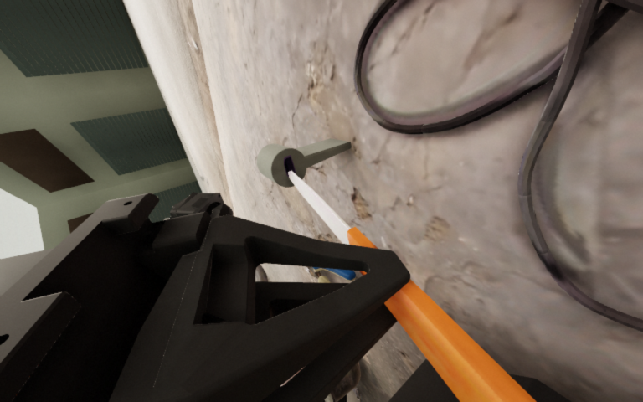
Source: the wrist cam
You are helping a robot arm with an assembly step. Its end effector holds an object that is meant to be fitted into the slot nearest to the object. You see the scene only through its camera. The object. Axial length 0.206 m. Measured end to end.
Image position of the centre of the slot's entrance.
(289, 168)
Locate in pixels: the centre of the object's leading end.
(289, 174)
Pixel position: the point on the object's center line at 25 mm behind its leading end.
(299, 186)
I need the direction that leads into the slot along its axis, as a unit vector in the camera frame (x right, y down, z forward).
[-0.56, -0.31, 0.77]
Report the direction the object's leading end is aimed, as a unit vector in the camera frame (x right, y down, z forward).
[-0.43, -0.45, 0.78]
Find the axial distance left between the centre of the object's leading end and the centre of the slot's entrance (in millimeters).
3.2
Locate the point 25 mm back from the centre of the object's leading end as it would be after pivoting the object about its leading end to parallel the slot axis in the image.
(303, 181)
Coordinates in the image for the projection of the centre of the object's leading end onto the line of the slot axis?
(291, 169)
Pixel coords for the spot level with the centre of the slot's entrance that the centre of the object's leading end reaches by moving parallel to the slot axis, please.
(287, 174)
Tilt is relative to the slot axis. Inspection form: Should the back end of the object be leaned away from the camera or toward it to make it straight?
The back end should be leaned 3° away from the camera.
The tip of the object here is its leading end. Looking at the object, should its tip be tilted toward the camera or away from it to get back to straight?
toward
